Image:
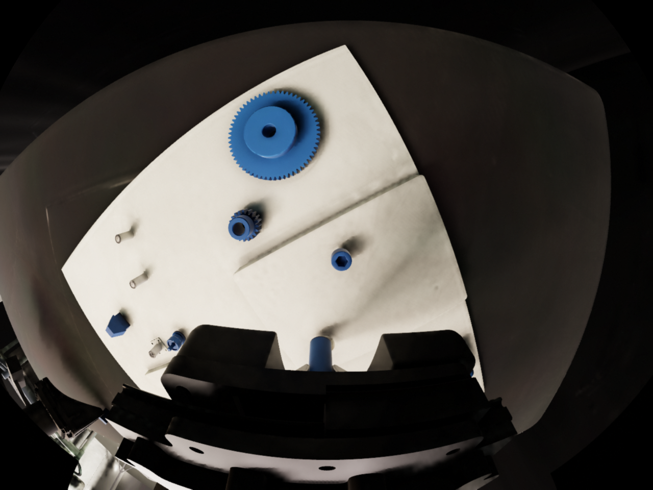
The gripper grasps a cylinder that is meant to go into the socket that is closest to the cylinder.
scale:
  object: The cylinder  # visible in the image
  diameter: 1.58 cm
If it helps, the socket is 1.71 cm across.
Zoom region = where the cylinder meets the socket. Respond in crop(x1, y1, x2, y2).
crop(270, 290, 370, 390)
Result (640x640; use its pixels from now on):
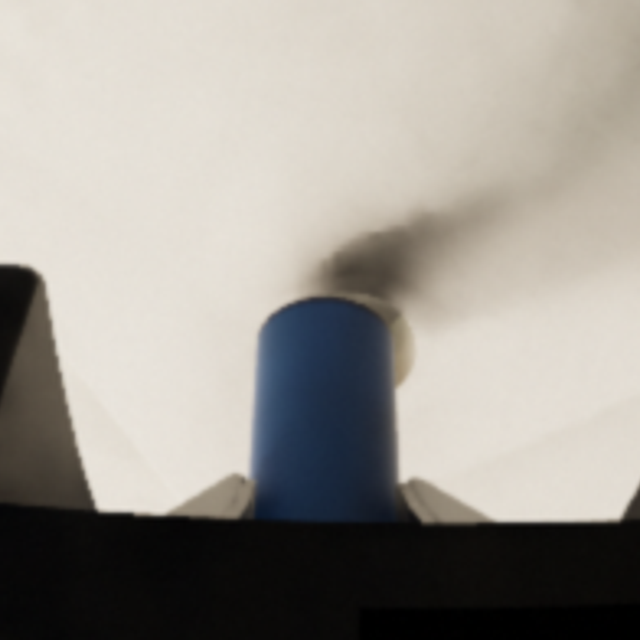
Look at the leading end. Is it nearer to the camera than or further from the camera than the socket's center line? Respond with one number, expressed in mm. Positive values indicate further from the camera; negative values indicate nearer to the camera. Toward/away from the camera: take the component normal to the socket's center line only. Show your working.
Leading end at (325, 343), socket at (345, 350)
Gap along the axis ≈ 7.2 mm
Pushed straight in, it lands at (325, 308)
Its miss has a component of 42.1 px nearer to the camera
Scale that way ≈ 6.59 px/mm
Offset = 42.1 / 6.59 = 6.4 mm
Answer: -6.4
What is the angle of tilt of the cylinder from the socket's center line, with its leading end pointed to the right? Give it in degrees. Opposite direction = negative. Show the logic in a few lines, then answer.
Leading end at (325, 343)
20 mm back along its center line: (324, 469)
If it were straight, that would be at (325, 453)
The difference has a component of 1.0 px to the left
At about 9.55 px/mm, that's 1.0 / 9.55 = 0.1 mm
Its tail end leans asin(0.1 / 20) = 0° that way
Answer: 0
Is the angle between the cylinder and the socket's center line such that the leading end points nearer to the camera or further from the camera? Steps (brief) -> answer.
If it were straight, the cylinder would be seen about 36° from end-on
It's seen about 43° from end-on
Its tail end leans 43 - 36 = 7° further from the camera, so its leading end points nearer to the camera
Answer: nearer
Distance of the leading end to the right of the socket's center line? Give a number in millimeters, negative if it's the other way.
-2.4
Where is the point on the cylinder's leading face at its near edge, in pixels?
(324, 293)
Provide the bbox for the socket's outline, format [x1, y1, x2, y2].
[274, 293, 416, 404]
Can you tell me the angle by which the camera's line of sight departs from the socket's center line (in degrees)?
37
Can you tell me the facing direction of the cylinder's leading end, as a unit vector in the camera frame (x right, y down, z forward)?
[-0.01, -0.35, 0.94]
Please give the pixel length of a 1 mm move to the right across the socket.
8.3
